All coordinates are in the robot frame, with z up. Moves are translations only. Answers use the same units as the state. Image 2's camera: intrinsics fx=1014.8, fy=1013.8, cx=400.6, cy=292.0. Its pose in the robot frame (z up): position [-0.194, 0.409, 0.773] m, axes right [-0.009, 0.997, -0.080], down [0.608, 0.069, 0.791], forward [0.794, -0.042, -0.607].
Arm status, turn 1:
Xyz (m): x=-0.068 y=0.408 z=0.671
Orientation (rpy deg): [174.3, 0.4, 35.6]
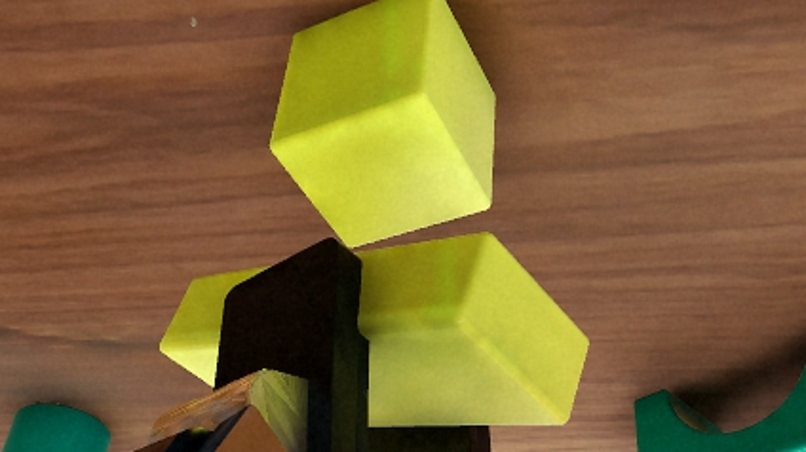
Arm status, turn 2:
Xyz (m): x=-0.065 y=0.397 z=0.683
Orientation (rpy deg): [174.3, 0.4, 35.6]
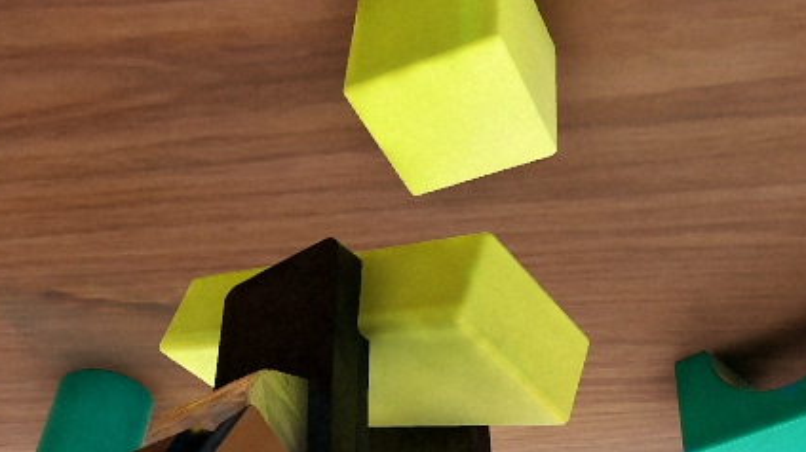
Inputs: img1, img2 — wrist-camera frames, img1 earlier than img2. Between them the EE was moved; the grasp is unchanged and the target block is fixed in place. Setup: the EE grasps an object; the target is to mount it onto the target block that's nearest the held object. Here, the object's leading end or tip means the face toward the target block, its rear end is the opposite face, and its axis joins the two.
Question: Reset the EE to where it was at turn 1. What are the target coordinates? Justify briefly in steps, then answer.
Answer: Now at x=-0.065 y=0.397 z=0.683
Move by x=-0.003 y=0.011 z=-0.012
x: -0.065 - 0.003 = -0.068
y: 0.397 + 0.011 = 0.408
z: 0.683 - 0.012 = 0.671
Answer: x=-0.068 y=0.408 z=0.671
